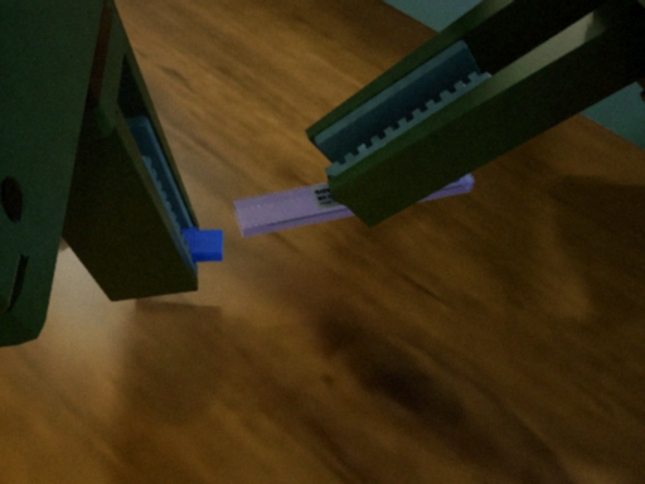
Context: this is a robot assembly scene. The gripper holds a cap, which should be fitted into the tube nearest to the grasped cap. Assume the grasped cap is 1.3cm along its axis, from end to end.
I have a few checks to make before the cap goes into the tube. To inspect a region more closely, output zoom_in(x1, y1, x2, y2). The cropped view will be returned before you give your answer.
zoom_in(160, 170, 300, 310)
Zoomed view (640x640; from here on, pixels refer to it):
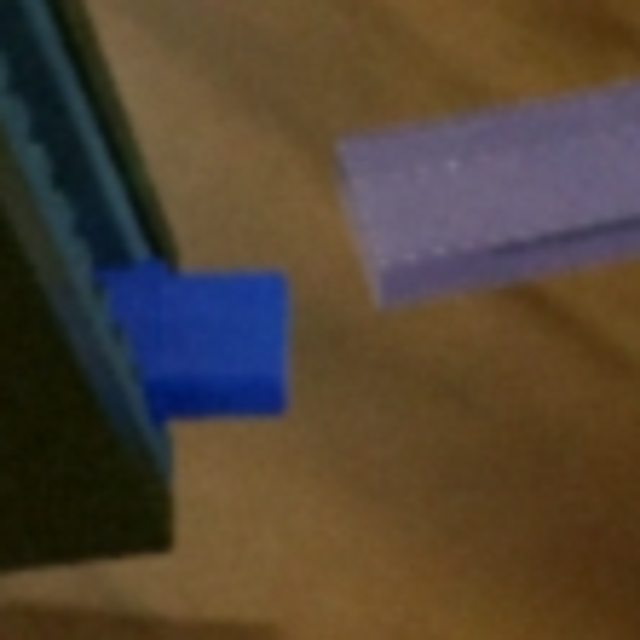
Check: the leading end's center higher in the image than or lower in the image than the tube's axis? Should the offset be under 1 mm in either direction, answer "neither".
Lower
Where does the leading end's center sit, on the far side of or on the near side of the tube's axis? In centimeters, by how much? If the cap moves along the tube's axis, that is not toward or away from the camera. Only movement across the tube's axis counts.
Hard to tell from this view: probably between 0.10 cm to the near side and 1.00 cm to the far side. A closer look or another angle would help.
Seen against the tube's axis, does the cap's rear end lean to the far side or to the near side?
Far side
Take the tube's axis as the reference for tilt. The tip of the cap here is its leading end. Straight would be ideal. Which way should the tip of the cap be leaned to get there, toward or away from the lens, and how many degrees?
Away from the lens, 9.7°
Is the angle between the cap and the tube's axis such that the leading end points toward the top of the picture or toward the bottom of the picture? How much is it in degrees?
10.4 degrees down
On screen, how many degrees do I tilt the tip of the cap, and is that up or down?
10.4°, up
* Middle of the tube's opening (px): (356, 224)
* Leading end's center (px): (287, 343)
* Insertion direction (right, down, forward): [0.94, -0.20, 0.26]
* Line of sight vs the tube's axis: 81.3 degrees
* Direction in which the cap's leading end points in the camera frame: [0.99, -0.02, 0.10]
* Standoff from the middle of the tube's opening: 0.54 cm
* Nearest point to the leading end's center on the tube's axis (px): (268, 241)
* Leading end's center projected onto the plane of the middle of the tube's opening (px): (374, 325)
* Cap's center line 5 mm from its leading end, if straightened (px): (204, 360)
